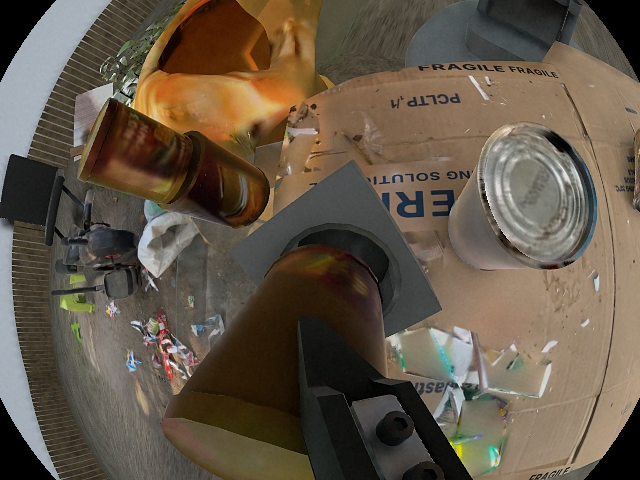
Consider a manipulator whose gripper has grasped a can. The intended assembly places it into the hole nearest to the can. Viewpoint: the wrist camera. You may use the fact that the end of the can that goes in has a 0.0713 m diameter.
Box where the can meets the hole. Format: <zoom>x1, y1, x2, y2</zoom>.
<zoom>130, 110, 500, 480</zoom>
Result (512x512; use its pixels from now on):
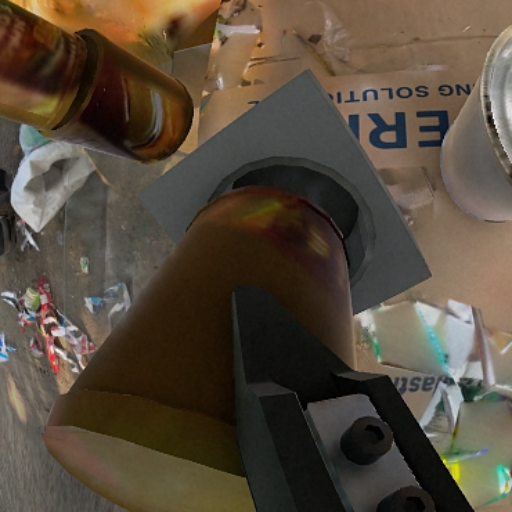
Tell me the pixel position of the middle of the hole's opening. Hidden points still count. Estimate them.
[287, 241]
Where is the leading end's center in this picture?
[265, 260]
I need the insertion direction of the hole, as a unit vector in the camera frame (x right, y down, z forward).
[0.16, -0.33, 0.93]
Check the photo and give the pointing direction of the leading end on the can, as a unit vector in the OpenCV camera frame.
[0.15, -0.32, 0.94]
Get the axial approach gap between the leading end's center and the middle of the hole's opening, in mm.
10.6 mm
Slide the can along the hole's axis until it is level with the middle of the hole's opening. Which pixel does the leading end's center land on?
[269, 247]
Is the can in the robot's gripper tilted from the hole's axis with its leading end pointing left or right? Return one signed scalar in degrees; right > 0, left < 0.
-1
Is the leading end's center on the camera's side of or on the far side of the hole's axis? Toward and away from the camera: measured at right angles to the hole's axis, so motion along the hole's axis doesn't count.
far side
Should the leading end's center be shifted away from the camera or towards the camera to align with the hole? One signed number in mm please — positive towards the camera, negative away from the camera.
5.6
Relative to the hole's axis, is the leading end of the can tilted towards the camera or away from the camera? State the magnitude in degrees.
away, 1°
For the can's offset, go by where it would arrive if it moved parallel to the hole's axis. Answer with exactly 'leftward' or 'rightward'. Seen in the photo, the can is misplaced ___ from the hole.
leftward
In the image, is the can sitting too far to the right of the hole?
No
